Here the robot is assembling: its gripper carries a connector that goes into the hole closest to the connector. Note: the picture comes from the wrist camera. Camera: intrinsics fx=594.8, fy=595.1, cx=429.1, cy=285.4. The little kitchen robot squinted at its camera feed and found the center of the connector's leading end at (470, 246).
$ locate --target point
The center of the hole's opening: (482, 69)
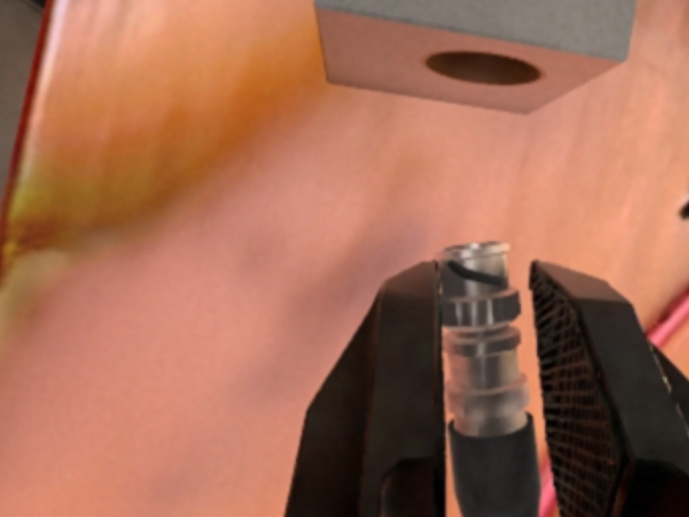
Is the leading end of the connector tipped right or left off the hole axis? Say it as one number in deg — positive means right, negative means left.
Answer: -14
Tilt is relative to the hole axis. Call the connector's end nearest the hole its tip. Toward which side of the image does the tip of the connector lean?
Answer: Left
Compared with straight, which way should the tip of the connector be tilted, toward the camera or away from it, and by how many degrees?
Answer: Away from the camera, 3°
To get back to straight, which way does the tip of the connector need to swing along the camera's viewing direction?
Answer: Away from the camera
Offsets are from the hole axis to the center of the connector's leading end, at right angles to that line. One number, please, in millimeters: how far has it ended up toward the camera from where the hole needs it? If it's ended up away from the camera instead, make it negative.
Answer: +5.6 mm
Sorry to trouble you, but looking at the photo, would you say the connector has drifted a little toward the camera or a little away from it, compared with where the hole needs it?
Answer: toward
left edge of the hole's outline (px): (425, 63)
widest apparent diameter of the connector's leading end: 77 px
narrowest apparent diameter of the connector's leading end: 6 px
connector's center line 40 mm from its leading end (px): (495, 469)
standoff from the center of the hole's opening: 30.3 mm
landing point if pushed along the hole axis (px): (495, 62)
